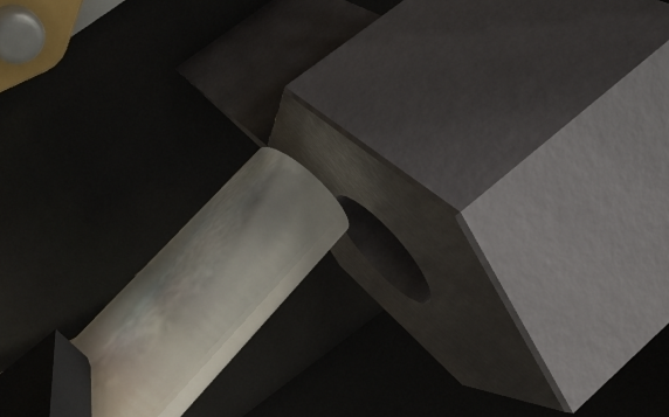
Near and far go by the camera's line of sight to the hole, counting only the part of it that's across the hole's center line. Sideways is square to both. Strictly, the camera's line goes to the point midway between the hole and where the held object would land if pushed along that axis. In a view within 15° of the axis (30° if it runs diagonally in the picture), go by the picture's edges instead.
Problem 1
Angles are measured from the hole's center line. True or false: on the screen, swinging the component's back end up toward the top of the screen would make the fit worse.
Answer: False
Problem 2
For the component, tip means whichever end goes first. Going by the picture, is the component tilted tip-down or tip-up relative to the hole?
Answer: tip-up
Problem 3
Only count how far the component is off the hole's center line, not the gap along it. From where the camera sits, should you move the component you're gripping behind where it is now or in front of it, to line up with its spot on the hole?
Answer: Behind
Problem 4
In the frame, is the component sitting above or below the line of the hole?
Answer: Above
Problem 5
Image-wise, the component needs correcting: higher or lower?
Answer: Lower
